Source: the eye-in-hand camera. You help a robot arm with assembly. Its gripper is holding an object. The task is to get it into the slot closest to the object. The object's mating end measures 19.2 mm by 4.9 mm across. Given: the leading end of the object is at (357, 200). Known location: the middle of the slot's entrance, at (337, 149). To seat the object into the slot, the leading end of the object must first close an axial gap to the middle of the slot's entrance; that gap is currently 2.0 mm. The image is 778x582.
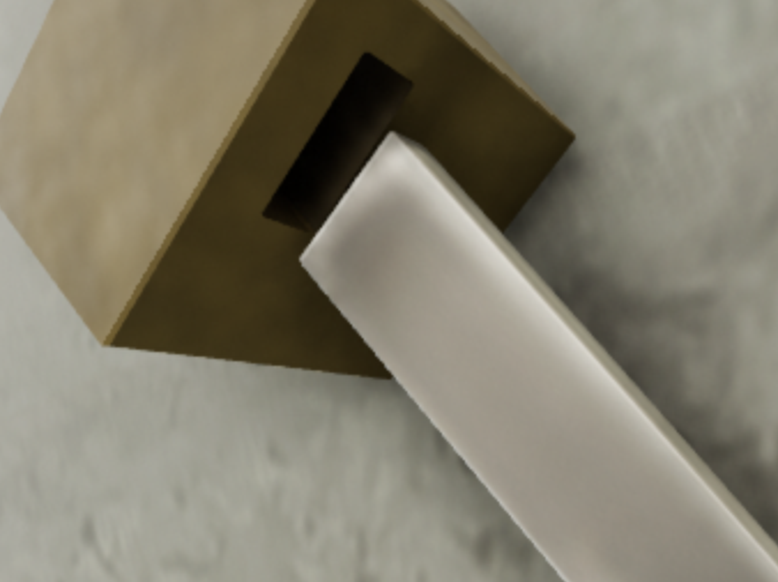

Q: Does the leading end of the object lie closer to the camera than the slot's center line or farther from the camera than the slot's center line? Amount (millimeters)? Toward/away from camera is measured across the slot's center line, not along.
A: 4.7 mm farther
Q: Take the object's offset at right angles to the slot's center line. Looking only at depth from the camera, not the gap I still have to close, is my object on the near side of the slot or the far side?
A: It's on the far side.
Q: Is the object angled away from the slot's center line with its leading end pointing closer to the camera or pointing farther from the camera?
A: closer
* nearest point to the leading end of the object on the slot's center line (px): (348, 162)
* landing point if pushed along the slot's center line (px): (347, 189)
